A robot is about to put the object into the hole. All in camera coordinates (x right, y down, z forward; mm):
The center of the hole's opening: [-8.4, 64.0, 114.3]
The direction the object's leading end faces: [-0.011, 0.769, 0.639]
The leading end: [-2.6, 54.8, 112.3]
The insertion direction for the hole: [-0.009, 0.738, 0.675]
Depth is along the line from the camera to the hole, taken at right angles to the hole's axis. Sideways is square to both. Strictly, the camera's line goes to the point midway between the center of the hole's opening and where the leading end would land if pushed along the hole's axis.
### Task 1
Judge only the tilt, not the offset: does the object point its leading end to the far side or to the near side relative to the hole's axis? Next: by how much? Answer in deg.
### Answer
Near side, 3°
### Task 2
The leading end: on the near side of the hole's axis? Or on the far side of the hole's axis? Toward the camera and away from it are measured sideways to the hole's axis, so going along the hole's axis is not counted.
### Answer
Far side
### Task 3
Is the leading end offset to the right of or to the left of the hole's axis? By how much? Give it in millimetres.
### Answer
Right, 6.2 mm
